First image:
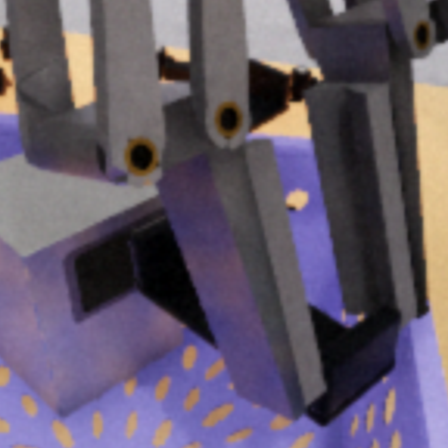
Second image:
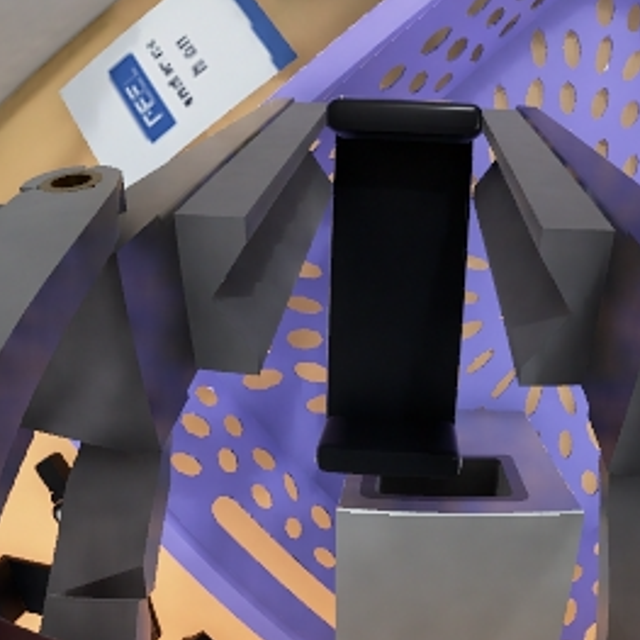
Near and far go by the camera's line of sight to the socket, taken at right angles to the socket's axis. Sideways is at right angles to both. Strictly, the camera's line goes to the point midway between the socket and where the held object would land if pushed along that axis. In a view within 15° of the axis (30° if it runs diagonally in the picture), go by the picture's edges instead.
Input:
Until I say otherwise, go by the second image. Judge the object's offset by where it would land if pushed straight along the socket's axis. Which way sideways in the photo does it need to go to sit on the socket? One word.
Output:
right
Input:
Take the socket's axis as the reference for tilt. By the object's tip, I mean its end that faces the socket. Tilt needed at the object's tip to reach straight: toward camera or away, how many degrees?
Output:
Toward, 5°
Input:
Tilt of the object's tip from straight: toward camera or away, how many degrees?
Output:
Away, 5°
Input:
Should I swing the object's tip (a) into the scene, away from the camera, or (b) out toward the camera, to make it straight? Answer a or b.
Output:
b
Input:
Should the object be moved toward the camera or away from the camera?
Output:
away from the camera
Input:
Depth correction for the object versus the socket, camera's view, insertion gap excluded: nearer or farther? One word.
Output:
farther
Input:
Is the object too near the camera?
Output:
Yes
